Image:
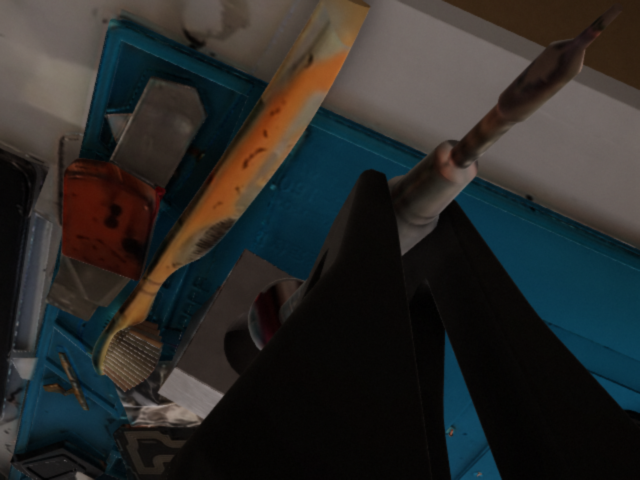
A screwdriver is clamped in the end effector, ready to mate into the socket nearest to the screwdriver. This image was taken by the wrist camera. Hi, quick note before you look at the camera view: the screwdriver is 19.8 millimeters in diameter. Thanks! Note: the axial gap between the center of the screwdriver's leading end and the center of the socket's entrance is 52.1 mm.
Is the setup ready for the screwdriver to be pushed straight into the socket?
No. Shift the screwdriver 5 mm right and 5 mm up in the image. Then guide it straight in.

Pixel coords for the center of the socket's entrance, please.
[260, 345]

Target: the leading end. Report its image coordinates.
[286, 323]

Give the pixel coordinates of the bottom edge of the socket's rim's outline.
[259, 382]

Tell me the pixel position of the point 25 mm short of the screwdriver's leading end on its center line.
[315, 295]

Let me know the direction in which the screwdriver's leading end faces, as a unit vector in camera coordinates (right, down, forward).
[-0.29, 0.34, 0.89]

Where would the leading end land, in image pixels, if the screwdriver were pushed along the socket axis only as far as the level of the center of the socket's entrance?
[244, 360]
